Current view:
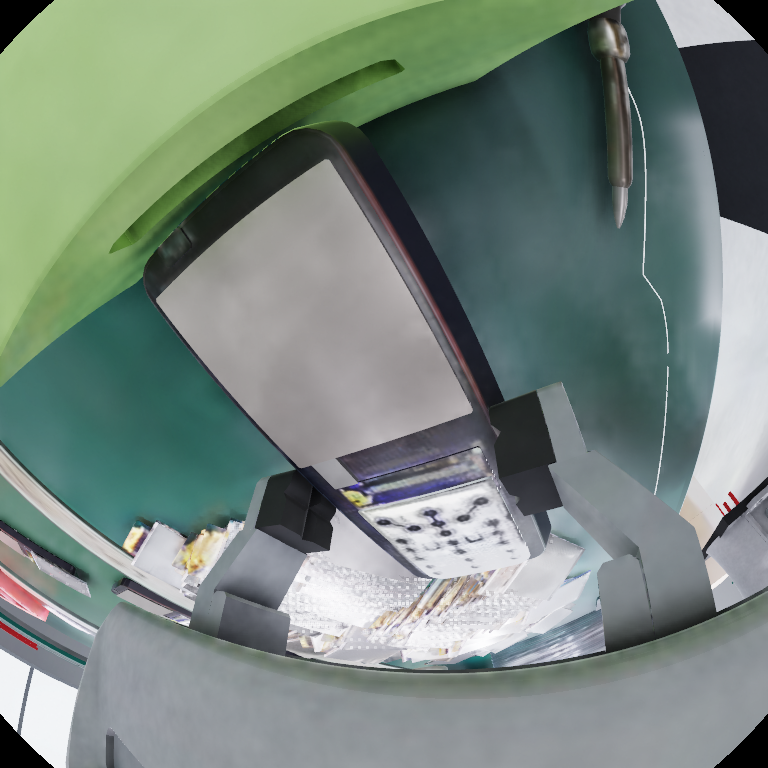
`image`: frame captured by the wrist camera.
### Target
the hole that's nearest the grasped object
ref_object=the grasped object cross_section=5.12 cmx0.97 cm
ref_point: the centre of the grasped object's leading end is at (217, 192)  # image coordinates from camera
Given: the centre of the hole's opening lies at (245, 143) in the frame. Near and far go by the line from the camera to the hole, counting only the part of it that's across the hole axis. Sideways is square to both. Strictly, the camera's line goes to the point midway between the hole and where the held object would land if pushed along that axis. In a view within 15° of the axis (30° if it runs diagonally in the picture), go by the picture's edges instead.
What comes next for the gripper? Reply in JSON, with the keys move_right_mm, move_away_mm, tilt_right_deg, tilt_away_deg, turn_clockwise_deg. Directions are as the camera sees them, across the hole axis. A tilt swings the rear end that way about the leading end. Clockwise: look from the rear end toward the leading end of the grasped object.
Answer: {"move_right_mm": 7.6, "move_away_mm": -11.4, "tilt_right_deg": -1, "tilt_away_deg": 4, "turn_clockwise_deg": 14}
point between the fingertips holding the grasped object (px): (398, 451)
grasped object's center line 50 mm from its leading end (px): (366, 403)
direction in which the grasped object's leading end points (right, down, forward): [-0.50, -0.73, -0.47]
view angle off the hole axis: 76°
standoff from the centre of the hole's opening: 2 mm
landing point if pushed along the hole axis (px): (211, 183)
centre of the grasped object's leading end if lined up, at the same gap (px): (252, 155)
